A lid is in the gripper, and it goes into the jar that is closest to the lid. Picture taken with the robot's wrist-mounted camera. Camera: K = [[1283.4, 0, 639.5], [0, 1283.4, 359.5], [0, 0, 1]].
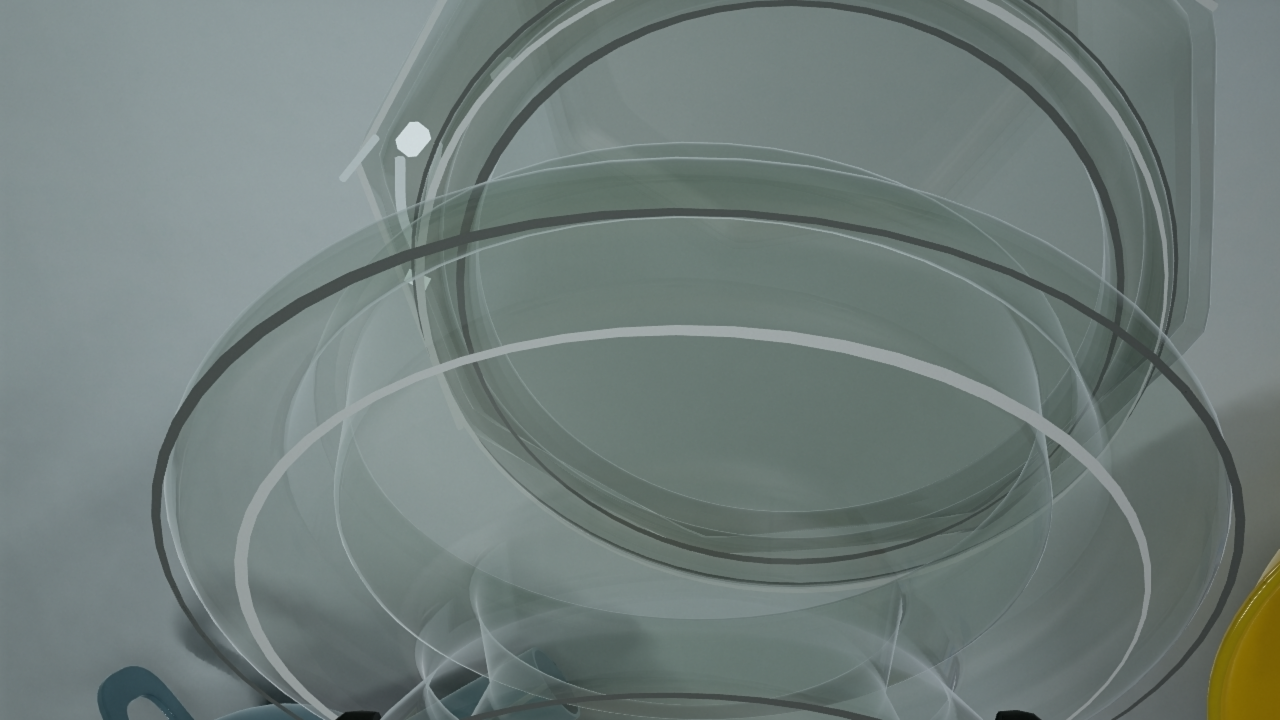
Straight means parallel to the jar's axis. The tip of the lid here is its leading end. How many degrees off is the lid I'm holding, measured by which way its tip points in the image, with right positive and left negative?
-4°
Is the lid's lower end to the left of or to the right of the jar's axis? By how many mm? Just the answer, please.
9 mm left
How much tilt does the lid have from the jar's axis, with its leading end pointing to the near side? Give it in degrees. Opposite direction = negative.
12
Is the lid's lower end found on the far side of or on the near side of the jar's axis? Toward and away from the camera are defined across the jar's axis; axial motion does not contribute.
near side
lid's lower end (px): (690,431)
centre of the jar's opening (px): (782,324)
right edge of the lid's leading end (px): (1061,442)
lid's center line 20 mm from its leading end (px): (687,595)
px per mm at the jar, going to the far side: 6.7
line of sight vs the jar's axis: 33°
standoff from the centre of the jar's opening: 31 mm
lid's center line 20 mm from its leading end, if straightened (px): (672,565)
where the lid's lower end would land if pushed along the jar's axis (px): (710,277)
